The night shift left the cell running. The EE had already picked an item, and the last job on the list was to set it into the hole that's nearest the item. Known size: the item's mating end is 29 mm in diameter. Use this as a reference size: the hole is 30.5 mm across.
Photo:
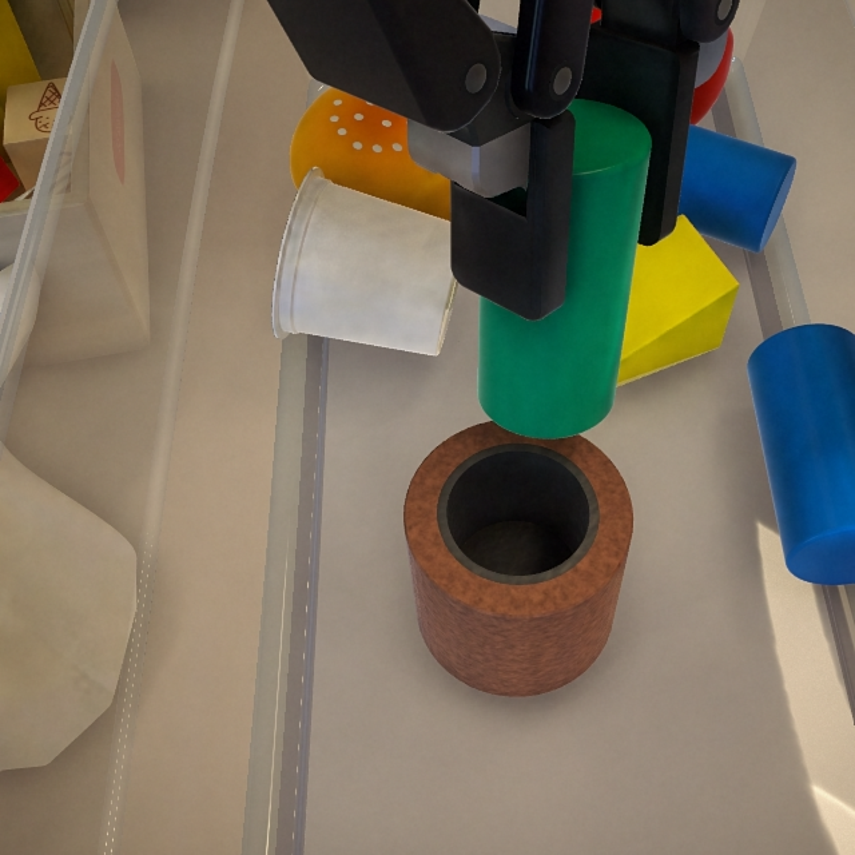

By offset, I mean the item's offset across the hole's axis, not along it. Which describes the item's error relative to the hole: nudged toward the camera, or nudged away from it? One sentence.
It's nudged away from the camera.
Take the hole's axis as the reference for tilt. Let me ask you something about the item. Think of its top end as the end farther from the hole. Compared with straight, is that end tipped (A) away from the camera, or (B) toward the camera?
A
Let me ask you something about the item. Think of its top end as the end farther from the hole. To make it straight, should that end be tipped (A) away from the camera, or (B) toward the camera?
B
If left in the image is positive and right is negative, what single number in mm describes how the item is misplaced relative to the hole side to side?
-4.6 mm
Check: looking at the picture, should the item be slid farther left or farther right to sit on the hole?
Farther left
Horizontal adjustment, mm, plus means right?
-4.6 mm
